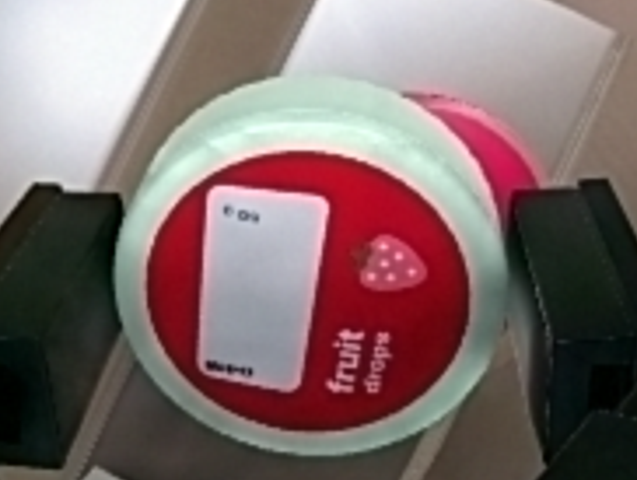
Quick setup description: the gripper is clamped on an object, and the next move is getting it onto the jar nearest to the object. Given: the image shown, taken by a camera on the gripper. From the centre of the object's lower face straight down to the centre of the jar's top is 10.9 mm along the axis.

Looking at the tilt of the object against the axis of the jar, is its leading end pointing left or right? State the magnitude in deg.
1 degree right

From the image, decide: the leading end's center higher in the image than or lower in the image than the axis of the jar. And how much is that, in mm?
1.8 mm higher

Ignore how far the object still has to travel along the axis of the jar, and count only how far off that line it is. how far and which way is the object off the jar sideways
16.5 mm left

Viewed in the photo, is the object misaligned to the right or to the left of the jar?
Left

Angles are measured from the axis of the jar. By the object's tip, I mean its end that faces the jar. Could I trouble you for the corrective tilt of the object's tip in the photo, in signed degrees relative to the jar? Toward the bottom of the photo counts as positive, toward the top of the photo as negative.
+18°
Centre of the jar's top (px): (421, 249)
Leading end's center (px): (316, 247)
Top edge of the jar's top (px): (421, 103)
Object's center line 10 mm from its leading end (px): (312, 276)
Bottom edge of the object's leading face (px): (320, 398)
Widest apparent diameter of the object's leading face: 364 px
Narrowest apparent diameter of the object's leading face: 322 px
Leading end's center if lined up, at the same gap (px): (425, 258)
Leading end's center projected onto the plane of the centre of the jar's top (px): (318, 239)
